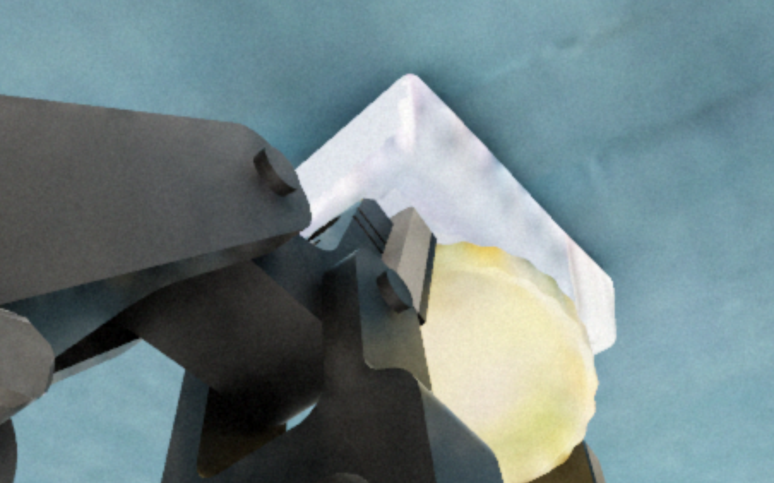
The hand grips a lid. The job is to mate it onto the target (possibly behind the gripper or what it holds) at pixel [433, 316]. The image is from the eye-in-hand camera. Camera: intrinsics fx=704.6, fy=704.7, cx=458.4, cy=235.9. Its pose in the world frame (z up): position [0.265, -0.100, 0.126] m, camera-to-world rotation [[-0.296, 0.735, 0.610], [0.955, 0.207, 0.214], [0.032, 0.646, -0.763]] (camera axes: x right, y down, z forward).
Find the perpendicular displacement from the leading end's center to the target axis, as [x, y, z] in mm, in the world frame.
[9.1, -2.6, 0.0]
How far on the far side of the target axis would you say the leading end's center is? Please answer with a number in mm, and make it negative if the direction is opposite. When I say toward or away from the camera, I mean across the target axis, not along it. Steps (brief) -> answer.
Leading end at [461, 358], target at [433, 316]
Gap along the axis ≈ 18.4 mm
Pushed straight on, it lands at [458, 289]
Its miss has a component of 26.6 px towards the camera
Scale that way ≈ 3.35 px/mm
Offset = 26.6 / 3.35 = 7.9 mm
=> -7.9
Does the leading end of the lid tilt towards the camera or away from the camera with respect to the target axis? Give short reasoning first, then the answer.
If it were straight, the lid would be seen about 50° from end-on
It's seen about 31° from end-on
Its back end leans 50 - 31 = 19° towards the camera, so its leading end points away from the camera
=> away
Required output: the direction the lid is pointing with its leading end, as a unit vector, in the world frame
[0.28, 0.20, -0.94]
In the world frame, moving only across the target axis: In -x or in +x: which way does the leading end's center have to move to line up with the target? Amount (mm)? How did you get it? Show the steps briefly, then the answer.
Move right ≈ -5.2 mm, along [-0.30, 0.95, 0.00]
Move away from the camera ≈ 7.9 mm, along [0.95, 0.30, 0.00]
x: -5.2 × -0.3 + 7.9 × 0.95 = 9.1 mm
=> +x, 9.1 mm
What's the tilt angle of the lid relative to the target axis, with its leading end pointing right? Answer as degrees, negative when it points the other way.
6
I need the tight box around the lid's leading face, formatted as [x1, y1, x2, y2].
[335, 240, 589, 462]
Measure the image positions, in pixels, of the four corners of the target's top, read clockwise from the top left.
[224, 280], [403, 144], [620, 348], [454, 434]
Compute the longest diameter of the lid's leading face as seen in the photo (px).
255 px
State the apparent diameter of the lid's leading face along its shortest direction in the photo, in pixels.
221 px
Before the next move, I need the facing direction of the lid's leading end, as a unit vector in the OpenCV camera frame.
[0.08, -0.36, 0.93]
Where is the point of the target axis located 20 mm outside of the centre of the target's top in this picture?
[434, 393]
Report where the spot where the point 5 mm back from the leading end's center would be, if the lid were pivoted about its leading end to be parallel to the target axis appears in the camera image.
[462, 380]
